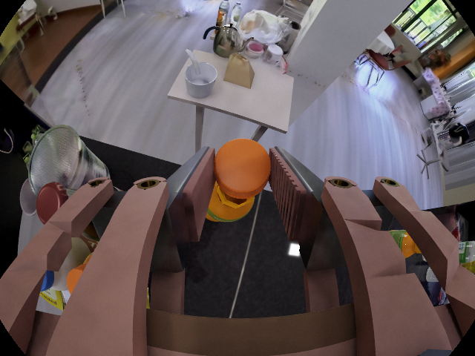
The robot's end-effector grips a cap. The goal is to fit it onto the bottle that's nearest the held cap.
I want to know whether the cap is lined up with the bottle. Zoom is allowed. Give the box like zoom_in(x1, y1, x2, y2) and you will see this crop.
zoom_in(180, 130, 290, 240)
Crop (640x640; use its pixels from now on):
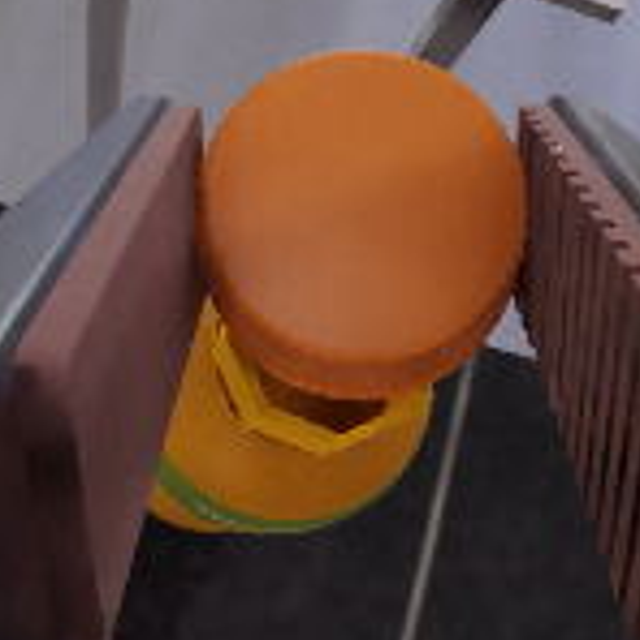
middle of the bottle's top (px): (339, 333)
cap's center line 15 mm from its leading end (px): (361, 205)
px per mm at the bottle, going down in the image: 8.4
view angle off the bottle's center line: 16°
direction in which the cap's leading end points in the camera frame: [0.02, 0.22, 0.98]
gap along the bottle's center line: 18 mm
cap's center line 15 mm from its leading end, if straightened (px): (398, 205)
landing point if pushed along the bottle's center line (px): (325, 282)
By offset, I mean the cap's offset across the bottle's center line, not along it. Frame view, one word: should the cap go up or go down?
down
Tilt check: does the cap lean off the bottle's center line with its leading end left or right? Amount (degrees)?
right, 13°
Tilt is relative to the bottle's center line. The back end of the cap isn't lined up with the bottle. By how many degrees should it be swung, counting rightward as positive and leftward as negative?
+13°
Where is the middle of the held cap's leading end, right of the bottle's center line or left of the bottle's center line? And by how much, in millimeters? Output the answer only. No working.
left, 2 mm
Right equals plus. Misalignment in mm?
-2 mm
